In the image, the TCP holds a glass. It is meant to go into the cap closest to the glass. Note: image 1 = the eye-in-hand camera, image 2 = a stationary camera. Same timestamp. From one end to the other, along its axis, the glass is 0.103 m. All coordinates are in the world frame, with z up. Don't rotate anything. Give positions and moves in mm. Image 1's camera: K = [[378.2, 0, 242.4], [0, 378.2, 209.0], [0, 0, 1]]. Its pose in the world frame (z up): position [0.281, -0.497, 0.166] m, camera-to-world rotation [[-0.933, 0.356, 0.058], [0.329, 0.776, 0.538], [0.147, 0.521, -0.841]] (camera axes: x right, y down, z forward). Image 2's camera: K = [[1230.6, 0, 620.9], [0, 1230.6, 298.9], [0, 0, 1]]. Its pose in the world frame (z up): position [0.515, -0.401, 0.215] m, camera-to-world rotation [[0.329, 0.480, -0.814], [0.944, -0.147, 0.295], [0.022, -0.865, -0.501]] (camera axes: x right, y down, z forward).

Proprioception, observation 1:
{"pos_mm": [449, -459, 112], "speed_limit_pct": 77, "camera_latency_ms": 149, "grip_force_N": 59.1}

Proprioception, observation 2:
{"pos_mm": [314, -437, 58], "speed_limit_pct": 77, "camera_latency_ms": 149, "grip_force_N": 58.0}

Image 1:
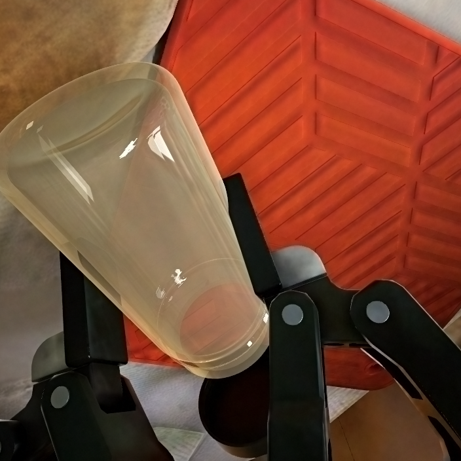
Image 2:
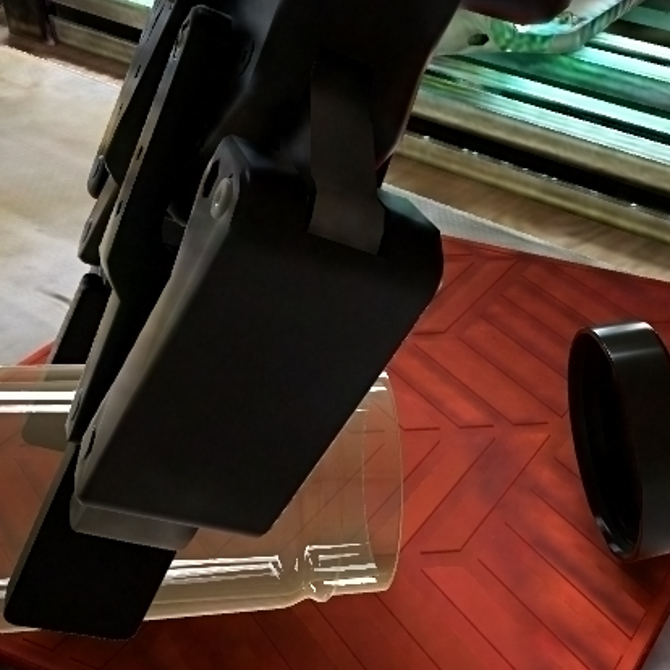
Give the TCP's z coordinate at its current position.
58
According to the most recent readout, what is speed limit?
77%
